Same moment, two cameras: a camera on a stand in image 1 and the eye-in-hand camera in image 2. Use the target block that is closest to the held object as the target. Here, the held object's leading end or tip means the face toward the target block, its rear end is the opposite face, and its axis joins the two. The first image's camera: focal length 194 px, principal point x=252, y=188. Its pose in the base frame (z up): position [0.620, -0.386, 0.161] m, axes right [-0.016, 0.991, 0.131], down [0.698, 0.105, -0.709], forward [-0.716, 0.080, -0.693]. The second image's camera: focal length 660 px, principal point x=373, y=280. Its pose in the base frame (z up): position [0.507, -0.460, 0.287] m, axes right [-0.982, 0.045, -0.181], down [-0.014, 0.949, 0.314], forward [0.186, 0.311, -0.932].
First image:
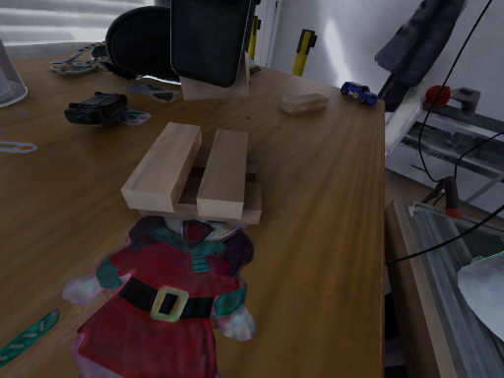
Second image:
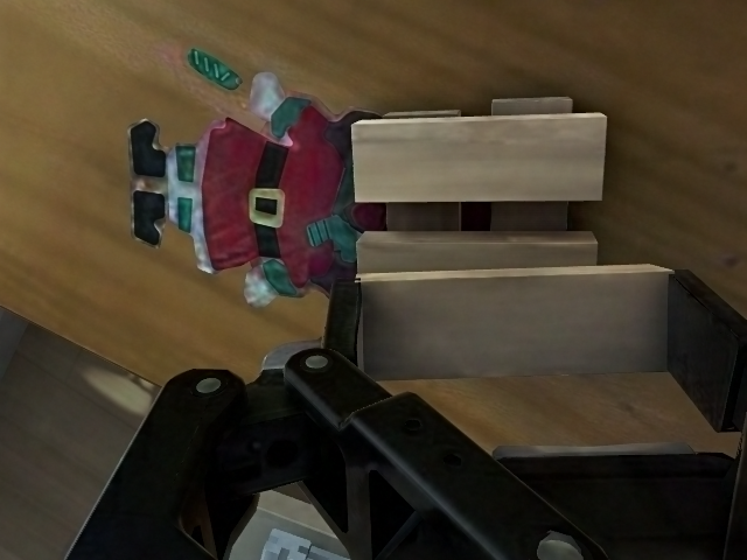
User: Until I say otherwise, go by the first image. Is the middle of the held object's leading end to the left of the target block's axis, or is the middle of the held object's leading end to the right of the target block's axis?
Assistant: Left
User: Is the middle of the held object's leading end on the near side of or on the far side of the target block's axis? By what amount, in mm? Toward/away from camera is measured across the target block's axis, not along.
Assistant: Far side, 9.6 mm
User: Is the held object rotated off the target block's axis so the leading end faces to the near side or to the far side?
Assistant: Near side
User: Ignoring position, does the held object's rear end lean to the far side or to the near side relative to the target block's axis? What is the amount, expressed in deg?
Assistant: Far side, 11.4°
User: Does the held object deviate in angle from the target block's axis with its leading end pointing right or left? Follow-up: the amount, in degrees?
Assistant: Right, 9.7°
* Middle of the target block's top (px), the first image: x=227, y=158
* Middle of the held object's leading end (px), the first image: x=226, y=87
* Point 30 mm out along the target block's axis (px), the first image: x=230, y=113
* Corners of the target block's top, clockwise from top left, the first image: x=216, y=128, x=248, y=132, x=244, y=203, x=195, y=198
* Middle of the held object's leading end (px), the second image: x=503, y=315
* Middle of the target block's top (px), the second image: x=472, y=279
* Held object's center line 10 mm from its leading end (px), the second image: x=510, y=323
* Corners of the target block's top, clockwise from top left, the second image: x=354, y=241, x=599, y=241, x=594, y=319, x=359, y=313
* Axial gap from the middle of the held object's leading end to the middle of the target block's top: 40.1 mm
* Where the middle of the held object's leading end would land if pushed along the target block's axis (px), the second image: x=502, y=269
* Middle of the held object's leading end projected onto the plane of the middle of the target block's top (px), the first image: x=224, y=149
